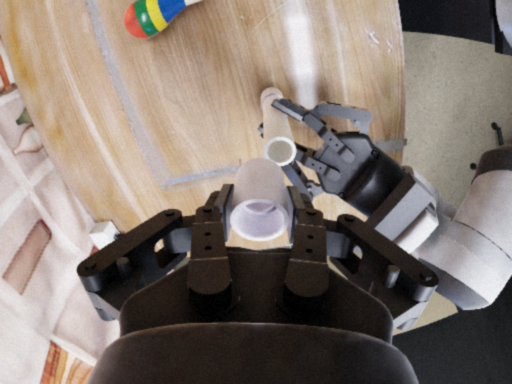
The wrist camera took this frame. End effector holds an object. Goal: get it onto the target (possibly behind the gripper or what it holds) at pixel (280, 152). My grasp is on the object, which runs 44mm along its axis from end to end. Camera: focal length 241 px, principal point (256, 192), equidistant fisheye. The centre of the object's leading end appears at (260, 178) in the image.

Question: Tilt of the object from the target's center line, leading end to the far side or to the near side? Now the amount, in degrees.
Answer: near side, 1°
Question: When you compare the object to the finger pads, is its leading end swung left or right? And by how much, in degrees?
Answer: left, 1°
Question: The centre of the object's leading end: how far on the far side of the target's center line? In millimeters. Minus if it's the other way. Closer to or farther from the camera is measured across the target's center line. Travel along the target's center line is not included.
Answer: +3.5
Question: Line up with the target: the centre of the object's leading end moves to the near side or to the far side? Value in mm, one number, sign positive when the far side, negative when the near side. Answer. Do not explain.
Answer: -3.5
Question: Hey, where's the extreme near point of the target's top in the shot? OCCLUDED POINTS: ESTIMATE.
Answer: (279, 136)
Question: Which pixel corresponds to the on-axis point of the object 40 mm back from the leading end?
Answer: (259, 217)
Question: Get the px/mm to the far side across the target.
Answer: 1.1
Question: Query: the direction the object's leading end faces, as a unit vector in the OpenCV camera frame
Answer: [0.02, -0.60, 0.80]
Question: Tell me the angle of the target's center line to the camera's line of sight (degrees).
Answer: 27°
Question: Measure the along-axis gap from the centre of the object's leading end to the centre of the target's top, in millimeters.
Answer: 33.3 mm
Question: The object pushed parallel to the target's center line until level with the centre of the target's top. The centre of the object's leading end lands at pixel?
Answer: (260, 156)
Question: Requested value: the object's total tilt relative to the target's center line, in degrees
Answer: 1°
